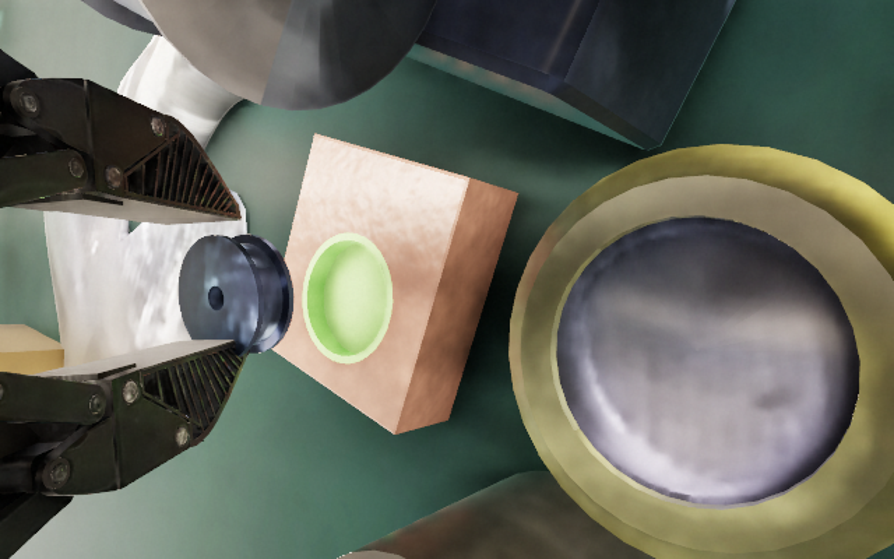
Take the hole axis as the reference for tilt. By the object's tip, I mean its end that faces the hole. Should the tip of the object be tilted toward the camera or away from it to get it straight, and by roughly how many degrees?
Toward the camera, 5°
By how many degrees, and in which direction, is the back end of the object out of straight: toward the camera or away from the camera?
5°, toward the camera
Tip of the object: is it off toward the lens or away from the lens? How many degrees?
Away from the lens, 5°
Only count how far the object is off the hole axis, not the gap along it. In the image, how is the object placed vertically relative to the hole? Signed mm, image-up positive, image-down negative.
+1.0 mm
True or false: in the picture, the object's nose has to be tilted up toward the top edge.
False
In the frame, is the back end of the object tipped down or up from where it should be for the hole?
down
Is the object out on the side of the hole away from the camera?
Yes
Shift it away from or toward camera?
Toward
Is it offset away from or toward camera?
Away
